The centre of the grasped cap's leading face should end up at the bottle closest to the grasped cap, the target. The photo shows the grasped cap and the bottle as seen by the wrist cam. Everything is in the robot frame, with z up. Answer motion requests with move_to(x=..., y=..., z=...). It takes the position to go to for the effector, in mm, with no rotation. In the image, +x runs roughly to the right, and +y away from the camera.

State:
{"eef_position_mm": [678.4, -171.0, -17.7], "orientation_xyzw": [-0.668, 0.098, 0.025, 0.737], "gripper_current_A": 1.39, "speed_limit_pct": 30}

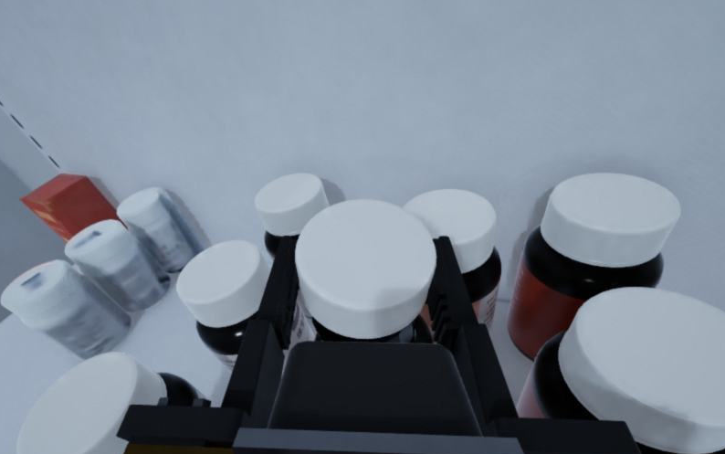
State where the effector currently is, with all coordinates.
[678.4, -171.0, -17.7]
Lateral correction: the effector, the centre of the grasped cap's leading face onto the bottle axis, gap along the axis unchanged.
move_to(x=674.2, y=-170.0, z=-17.7)
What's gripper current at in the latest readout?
1.39 A
